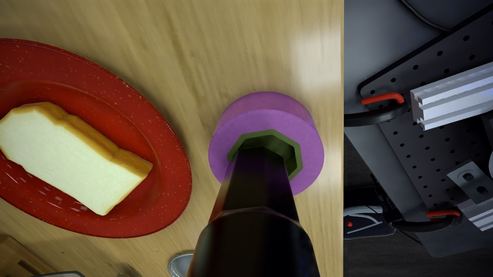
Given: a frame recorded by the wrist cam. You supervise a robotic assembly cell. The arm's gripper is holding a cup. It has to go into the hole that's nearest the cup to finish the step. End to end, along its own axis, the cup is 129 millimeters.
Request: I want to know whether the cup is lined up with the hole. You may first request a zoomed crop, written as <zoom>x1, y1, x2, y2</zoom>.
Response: <zoom>140, 17, 400, 277</zoom>
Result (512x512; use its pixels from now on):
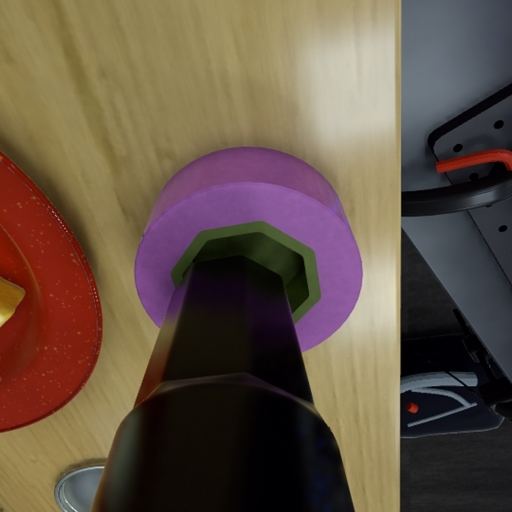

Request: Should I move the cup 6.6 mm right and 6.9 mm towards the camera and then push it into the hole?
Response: Yes. It's already straight, so go ahead.

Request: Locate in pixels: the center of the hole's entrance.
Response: x=245, y=285

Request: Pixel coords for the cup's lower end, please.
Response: x=230, y=300

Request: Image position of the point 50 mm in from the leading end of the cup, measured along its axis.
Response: x=227, y=390

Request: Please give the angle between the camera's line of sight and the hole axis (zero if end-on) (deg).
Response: 39°

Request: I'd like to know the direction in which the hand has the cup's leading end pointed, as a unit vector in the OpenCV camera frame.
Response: [0.07, -0.54, 0.84]

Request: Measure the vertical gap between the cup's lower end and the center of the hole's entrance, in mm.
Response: 2.9 mm

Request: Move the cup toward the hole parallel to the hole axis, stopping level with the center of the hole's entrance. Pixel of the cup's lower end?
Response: x=231, y=296
